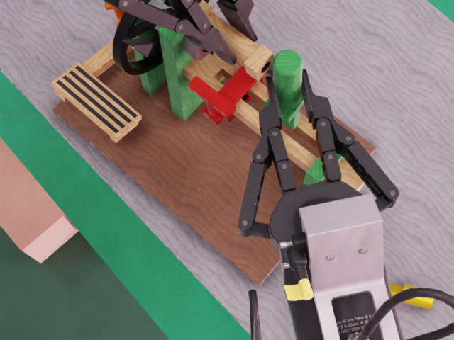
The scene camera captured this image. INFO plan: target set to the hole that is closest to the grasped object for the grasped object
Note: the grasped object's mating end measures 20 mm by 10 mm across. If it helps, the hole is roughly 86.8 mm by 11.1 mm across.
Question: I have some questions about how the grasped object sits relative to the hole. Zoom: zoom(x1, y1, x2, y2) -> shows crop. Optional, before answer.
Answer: zoom(190, 10, 350, 170)
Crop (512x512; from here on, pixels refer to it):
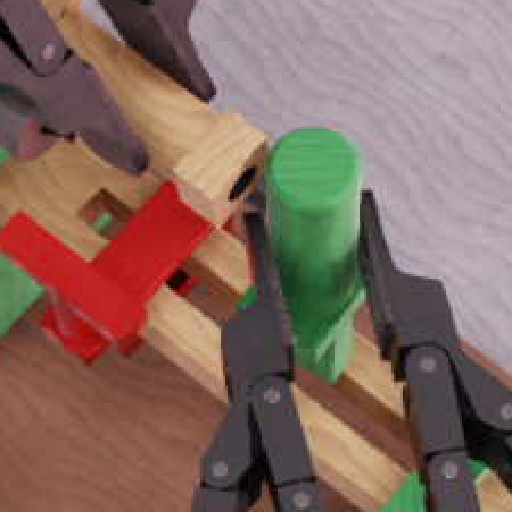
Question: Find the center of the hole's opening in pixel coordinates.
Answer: [300, 365]
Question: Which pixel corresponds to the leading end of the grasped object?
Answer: [310, 353]
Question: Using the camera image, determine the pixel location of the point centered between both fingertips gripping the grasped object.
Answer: [304, 212]
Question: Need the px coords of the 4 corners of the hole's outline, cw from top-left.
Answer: [190, 255], [441, 448], [414, 479], [163, 284]
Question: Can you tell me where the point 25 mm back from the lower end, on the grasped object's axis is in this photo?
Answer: [311, 312]
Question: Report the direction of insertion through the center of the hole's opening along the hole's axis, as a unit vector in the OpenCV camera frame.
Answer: [0.06, 0.30, 0.95]
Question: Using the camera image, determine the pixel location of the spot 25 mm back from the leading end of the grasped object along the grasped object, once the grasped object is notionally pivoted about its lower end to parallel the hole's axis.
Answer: [312, 318]
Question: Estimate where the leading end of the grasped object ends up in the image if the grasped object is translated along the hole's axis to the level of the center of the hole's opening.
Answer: [310, 357]
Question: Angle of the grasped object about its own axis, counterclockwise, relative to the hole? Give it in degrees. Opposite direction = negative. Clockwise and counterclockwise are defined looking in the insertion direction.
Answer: 6
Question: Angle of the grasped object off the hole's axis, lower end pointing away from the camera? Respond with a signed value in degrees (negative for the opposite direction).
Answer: -4
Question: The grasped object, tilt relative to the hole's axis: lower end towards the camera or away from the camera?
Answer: Towards
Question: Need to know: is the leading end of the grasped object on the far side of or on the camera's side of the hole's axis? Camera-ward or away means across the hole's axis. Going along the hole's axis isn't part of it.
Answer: Far side
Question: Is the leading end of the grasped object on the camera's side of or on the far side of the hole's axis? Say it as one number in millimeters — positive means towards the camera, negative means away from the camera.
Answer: -2.3
